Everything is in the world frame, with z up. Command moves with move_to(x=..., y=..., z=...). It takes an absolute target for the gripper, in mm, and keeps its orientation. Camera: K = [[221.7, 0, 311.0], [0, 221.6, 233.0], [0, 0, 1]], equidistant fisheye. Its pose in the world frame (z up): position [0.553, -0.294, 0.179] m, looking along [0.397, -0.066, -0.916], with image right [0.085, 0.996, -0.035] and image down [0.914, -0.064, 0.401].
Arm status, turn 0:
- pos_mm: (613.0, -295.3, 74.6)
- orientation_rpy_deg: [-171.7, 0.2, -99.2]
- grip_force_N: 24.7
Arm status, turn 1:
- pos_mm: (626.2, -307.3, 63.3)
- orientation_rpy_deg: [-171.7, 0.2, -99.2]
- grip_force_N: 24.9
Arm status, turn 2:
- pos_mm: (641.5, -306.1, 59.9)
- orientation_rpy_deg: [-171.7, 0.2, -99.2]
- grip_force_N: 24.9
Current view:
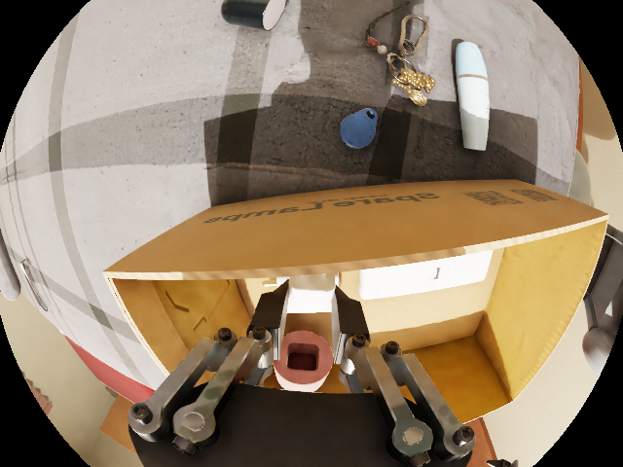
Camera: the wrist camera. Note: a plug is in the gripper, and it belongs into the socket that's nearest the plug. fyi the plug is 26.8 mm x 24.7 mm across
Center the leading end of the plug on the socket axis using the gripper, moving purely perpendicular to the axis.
move_to(x=646.3, y=-307.5, z=78.9)
